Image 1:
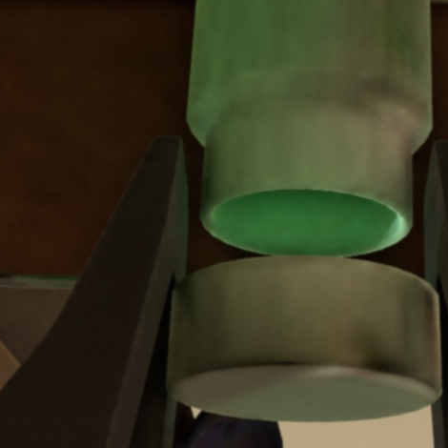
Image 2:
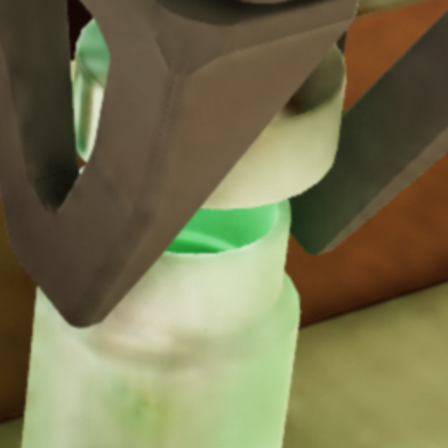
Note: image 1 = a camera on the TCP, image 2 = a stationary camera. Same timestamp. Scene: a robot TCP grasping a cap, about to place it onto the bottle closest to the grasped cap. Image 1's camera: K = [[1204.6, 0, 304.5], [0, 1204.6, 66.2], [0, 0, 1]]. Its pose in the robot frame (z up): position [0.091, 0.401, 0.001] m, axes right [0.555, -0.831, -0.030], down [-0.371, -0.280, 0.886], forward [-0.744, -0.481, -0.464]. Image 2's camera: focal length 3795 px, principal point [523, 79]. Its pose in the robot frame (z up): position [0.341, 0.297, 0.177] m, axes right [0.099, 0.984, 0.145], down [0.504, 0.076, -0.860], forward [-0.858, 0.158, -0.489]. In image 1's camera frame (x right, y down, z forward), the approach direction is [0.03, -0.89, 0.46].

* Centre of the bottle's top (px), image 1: [306, 225]
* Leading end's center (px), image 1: [305, 296]
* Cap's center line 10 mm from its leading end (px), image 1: [303, 387]
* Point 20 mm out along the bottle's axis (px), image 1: [300, 399]
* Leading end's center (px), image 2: [203, 139]
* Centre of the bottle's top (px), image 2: [181, 198]
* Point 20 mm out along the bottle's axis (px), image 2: [199, 43]
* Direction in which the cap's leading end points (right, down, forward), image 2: [-0.13, 0.86, 0.49]
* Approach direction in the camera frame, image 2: [-0.14, 0.86, 0.49]
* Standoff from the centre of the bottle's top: 9 mm
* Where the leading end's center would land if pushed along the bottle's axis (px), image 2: [194, 211]
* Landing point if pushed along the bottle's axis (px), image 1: [307, 216]
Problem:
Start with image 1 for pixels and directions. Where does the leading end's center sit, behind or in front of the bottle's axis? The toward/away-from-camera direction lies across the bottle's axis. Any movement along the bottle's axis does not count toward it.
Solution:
In front
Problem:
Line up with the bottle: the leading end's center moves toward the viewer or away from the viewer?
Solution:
Away
